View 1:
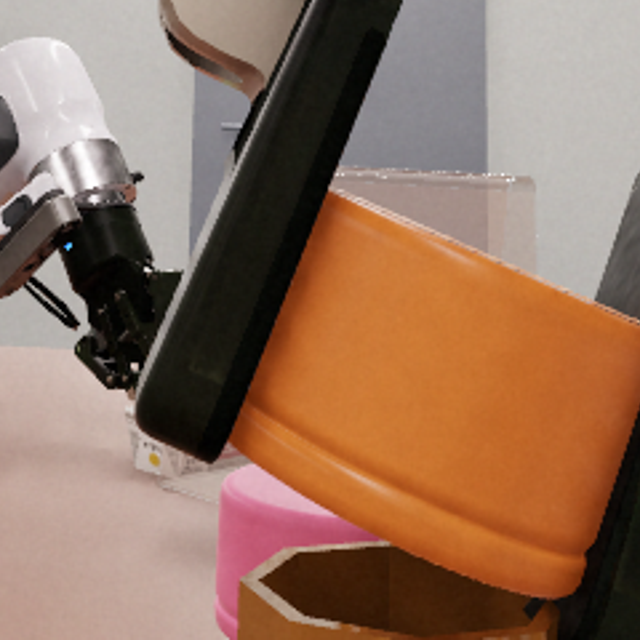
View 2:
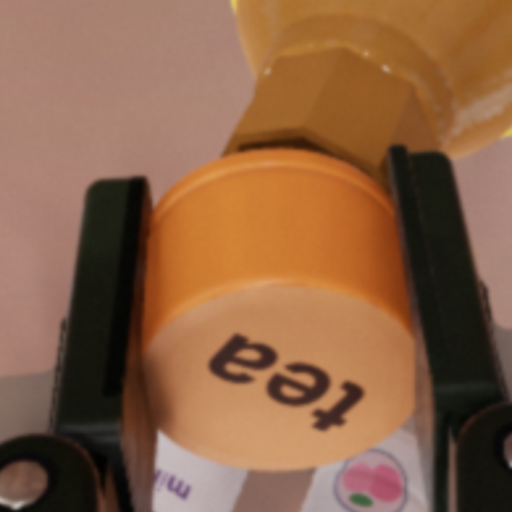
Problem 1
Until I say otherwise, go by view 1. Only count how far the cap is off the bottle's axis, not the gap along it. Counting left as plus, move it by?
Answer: -2 mm
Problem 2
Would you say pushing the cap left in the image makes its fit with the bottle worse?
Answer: Yes
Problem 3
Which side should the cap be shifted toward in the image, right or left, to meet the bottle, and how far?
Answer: Right, 2 mm
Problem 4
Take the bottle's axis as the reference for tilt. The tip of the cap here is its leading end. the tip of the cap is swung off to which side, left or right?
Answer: left
